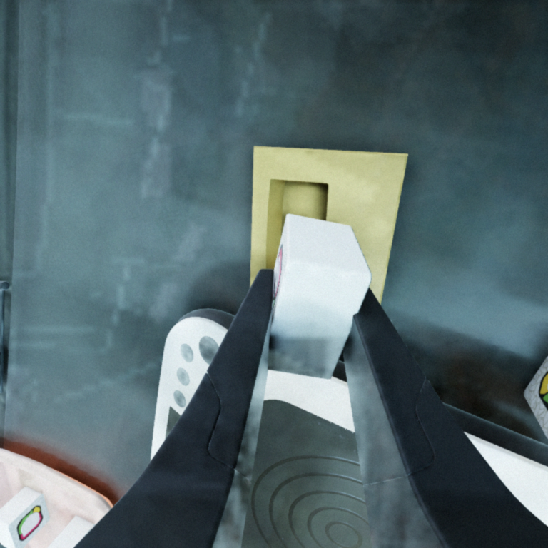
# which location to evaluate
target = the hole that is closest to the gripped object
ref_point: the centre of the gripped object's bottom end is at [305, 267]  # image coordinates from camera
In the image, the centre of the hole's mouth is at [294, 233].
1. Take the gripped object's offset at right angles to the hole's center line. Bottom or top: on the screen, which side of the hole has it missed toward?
bottom
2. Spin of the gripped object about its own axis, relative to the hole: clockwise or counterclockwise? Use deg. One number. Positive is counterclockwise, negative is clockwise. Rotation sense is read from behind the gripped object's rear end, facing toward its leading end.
-10
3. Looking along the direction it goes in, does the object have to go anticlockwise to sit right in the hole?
Yes
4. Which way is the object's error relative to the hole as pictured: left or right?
Right
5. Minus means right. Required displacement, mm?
7.2 mm
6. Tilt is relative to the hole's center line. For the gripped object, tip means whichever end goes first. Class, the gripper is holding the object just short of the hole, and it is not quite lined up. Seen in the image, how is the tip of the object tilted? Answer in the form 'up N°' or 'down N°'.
up 12°
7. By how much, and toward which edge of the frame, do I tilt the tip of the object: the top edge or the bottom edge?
12° toward the bottom edge
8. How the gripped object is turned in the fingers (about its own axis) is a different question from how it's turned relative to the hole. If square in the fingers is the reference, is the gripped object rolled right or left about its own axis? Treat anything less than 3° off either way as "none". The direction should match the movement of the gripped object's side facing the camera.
right
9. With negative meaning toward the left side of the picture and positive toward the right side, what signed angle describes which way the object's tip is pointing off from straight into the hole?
-17°
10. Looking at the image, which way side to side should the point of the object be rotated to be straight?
Right
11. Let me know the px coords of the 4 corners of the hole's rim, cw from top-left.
[269, 178], [329, 183], [319, 285], [264, 275]
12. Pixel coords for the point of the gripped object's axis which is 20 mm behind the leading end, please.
[308, 303]
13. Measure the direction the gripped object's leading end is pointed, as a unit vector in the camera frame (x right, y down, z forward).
[0.03, -0.52, 0.85]
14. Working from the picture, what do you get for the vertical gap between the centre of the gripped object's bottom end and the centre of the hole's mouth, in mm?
12.4 mm
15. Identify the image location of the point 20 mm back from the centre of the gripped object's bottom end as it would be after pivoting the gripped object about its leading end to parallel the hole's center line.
[287, 289]
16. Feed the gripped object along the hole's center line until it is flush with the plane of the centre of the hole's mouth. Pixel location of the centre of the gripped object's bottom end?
[313, 257]
